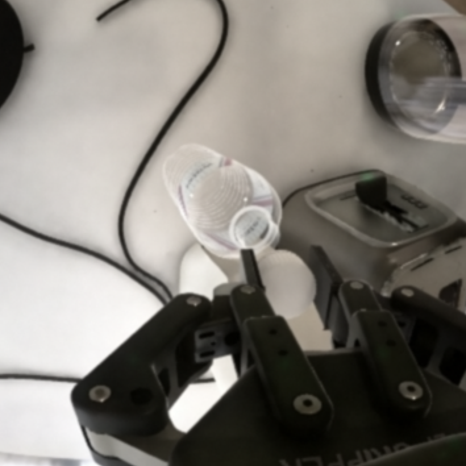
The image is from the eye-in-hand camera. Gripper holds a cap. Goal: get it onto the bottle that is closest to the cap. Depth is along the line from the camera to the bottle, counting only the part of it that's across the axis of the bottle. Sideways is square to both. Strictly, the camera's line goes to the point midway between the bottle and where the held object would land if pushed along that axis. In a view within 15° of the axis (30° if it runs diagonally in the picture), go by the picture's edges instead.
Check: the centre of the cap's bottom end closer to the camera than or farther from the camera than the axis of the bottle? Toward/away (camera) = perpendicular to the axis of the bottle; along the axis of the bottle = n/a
closer

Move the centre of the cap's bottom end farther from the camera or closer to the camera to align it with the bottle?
farther

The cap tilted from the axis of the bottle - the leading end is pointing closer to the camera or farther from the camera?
farther

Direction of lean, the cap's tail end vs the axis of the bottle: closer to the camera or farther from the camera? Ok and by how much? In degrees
closer, 17°
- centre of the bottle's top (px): [262, 238]
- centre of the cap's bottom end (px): [279, 278]
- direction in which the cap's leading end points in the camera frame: [-0.04, -0.23, 0.97]
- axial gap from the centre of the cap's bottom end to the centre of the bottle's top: 41.6 mm
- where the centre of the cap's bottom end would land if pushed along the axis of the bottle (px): [248, 245]
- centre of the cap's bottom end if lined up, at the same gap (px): [295, 269]
